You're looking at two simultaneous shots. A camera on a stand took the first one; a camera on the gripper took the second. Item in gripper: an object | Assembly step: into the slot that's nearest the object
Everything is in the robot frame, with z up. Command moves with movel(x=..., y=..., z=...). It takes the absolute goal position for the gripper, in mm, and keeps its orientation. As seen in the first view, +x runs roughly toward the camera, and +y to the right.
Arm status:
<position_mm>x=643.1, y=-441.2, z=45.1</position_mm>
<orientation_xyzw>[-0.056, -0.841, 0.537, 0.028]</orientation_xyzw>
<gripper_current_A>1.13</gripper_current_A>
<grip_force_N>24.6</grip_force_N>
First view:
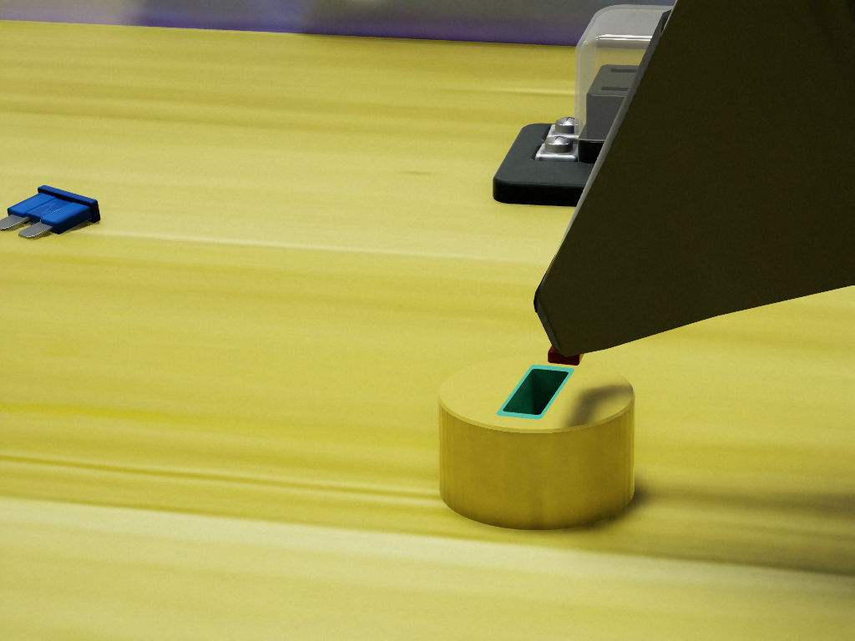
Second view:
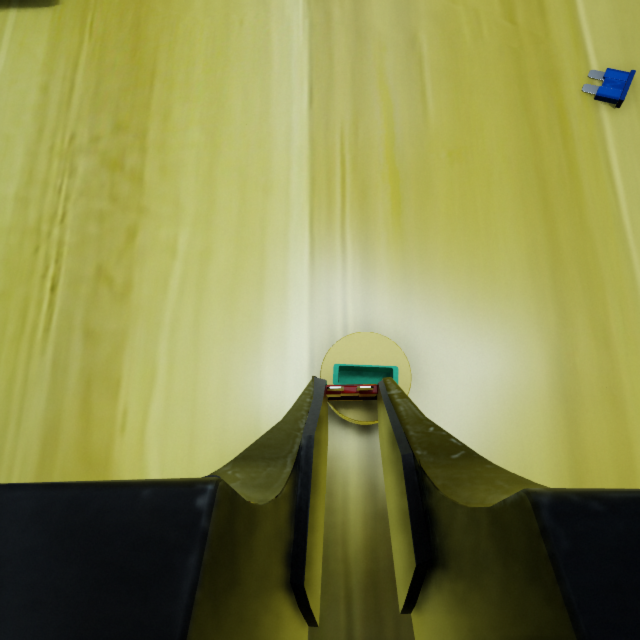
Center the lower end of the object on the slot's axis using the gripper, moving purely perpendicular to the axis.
movel(x=635.9, y=-448.2, z=45.1)
